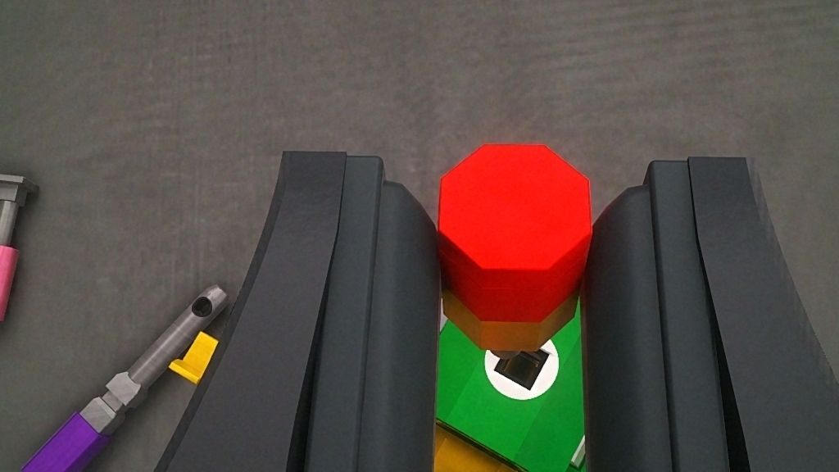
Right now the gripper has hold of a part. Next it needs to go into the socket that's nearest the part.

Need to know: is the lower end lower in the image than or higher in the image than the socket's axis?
lower
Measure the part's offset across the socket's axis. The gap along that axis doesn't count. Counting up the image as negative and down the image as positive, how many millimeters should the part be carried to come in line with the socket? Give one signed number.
-1.7 mm
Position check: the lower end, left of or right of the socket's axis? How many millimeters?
left, 3.5 mm
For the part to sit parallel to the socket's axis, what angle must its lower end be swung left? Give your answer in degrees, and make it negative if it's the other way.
-1.1
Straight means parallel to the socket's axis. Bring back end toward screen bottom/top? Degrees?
Toward screen bottom, 17.0°
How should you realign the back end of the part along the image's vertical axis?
Tilt it down
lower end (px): (504, 348)
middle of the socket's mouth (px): (521, 362)
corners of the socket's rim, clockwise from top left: (514, 336), (547, 354), (529, 388), (496, 369)
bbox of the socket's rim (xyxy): [496, 336, 547, 388]
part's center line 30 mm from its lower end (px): (512, 237)
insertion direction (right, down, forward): [0.08, 0.24, 0.97]
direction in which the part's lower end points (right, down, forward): [0.05, 0.52, 0.85]
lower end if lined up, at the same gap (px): (529, 335)
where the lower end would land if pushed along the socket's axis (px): (502, 371)
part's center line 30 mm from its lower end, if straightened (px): (509, 313)
